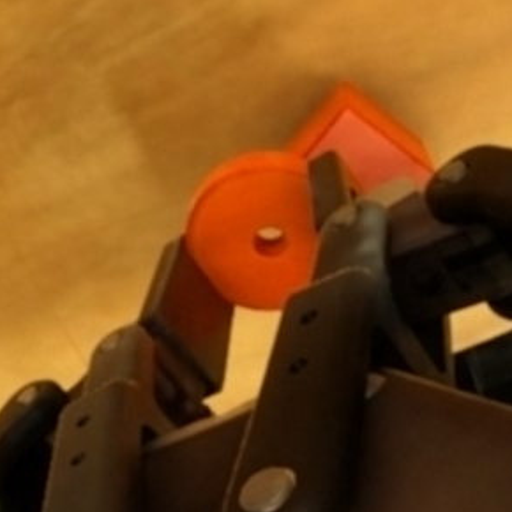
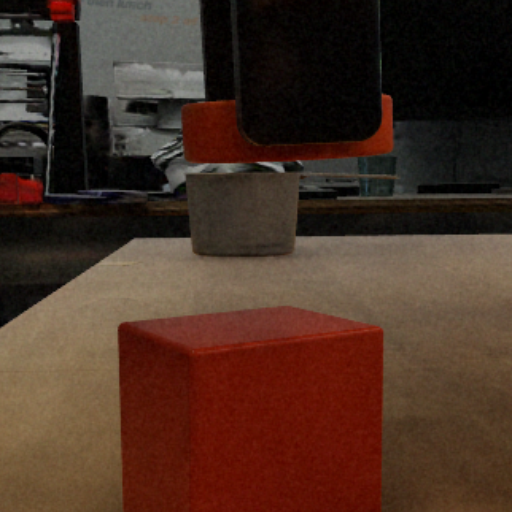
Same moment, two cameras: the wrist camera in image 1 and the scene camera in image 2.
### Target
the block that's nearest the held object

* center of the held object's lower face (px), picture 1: (268, 224)
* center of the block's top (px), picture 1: (360, 180)
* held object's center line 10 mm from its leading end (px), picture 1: (267, 243)
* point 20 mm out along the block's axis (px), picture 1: (363, 210)
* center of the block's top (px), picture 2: (247, 323)
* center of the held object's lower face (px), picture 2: (288, 157)
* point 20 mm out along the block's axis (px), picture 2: (246, 195)
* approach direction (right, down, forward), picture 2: [0.01, 1.00, 0.08]
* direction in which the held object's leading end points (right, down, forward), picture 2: [0.05, 0.99, 0.14]
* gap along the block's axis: 26.3 mm
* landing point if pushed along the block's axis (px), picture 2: (289, 303)
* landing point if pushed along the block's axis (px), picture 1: (276, 183)
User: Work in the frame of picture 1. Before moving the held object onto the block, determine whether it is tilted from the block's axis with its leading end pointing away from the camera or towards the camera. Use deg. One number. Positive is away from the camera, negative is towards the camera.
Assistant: -0.8
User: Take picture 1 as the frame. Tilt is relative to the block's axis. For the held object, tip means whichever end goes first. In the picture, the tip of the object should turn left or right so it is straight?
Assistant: right
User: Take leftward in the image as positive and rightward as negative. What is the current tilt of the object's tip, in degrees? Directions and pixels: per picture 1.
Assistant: 4.1°
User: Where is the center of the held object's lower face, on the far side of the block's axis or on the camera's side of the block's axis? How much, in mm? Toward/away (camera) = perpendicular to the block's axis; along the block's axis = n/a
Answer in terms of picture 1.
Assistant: far side, 1.7 mm
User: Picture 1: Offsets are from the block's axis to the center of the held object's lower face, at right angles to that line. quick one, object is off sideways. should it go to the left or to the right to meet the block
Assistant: to the right
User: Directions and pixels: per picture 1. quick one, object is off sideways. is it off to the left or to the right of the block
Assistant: to the left
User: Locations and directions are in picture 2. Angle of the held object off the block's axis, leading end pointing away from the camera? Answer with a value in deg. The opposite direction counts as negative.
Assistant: 3.5
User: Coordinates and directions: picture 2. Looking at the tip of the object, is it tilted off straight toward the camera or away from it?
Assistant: Away
